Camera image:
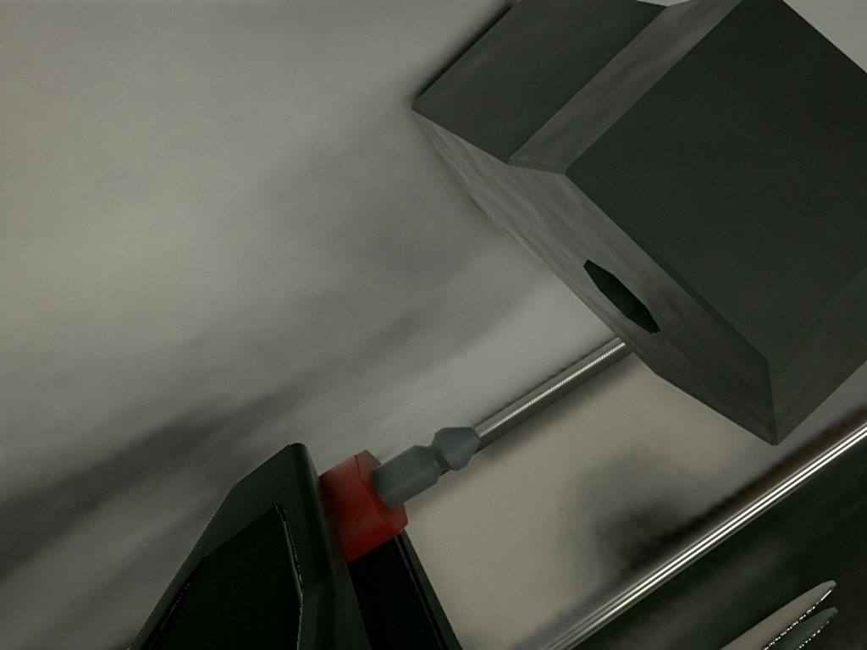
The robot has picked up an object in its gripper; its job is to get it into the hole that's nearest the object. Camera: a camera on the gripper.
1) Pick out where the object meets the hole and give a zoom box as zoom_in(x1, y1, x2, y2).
zoom_in(250, 130, 770, 650)
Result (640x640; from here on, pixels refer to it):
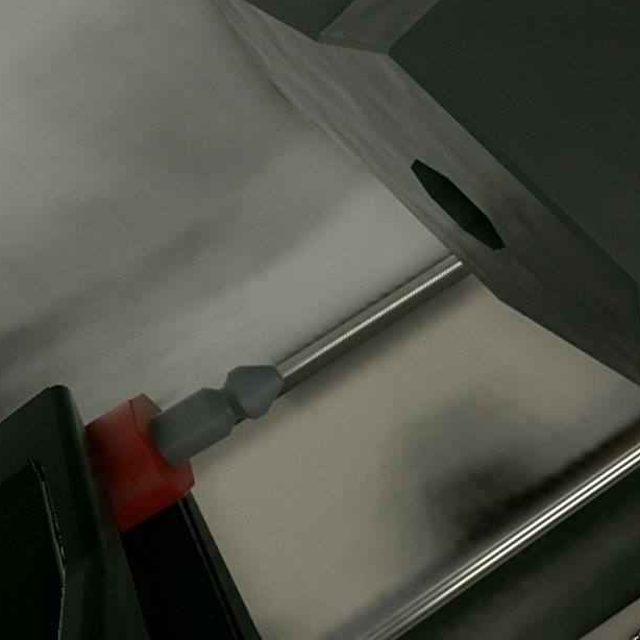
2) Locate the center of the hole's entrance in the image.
[456, 205]
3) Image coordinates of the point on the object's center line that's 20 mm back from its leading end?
[128, 463]
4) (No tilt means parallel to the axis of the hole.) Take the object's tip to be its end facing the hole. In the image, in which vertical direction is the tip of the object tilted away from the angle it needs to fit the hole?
Down
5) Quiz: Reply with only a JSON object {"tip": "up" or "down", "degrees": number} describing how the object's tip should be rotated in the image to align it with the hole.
{"tip": "up", "degrees": 13}
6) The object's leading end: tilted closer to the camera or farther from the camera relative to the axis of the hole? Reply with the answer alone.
Closer
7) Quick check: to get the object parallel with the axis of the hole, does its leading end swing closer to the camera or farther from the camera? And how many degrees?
Farther, 6 degrees
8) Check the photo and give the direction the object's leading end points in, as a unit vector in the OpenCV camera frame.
[0.84, -0.53, -0.14]
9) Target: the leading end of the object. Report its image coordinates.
[279, 373]
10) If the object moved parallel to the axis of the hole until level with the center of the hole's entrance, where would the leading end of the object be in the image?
[450, 210]
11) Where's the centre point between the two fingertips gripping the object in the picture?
[8, 498]
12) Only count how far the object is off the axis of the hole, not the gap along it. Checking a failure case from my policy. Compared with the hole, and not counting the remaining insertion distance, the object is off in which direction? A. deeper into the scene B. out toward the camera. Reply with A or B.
A
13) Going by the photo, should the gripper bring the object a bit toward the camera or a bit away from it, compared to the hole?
A bit toward the camera, 4 mm.
